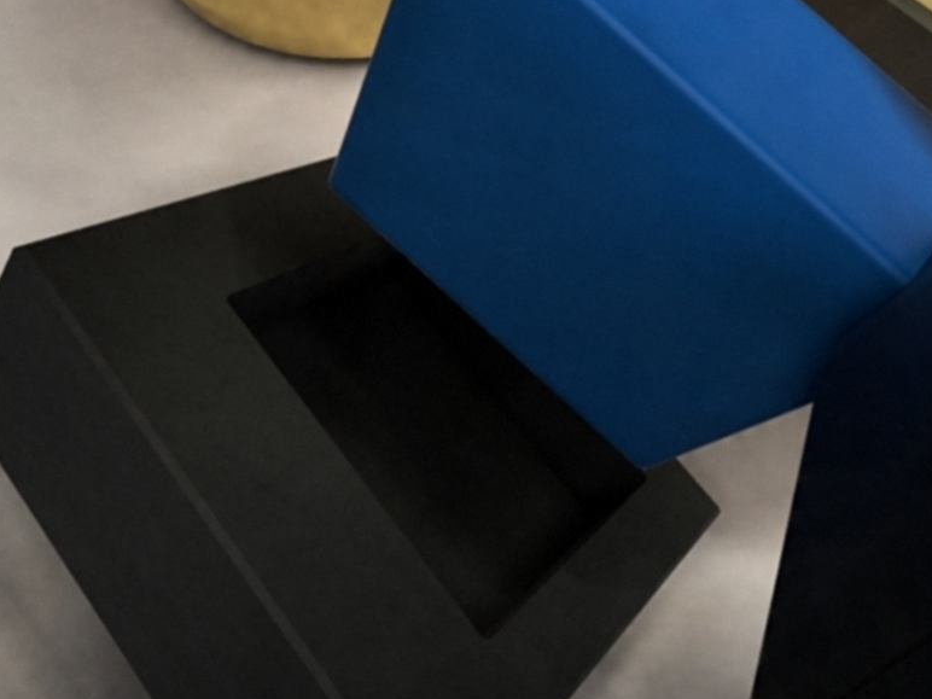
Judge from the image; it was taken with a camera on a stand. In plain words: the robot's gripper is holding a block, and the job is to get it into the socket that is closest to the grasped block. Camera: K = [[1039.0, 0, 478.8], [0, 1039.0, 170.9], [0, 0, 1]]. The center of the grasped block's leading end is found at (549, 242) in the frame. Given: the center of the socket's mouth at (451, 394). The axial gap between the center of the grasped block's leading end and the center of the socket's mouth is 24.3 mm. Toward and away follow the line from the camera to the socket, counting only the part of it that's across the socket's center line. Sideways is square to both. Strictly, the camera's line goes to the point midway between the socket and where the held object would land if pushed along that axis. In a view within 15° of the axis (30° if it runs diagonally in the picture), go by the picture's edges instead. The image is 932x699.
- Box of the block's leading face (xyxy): [319, 65, 728, 478]
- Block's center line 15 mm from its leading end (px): (645, 141)
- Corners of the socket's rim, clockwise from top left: (223, 296), (426, 217), (648, 478), (486, 643)
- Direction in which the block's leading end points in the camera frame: [-0.53, 0.64, 0.56]
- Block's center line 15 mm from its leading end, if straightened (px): (643, 137)
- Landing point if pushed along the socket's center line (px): (425, 380)

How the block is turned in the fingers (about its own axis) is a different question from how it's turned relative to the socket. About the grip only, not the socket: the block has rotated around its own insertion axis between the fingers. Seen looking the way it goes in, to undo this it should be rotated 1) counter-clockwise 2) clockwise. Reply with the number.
2

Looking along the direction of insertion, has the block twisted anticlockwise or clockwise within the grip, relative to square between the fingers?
anticlockwise

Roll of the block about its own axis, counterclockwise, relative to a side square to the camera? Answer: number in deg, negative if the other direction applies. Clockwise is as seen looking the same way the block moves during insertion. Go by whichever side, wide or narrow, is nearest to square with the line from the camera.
2.8

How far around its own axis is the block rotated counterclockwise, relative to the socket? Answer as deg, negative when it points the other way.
13.9

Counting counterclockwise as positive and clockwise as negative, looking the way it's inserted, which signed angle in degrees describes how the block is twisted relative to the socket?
13.9°

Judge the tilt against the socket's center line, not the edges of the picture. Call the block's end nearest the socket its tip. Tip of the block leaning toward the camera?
No

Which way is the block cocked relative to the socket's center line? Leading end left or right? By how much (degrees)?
1.4 degrees left
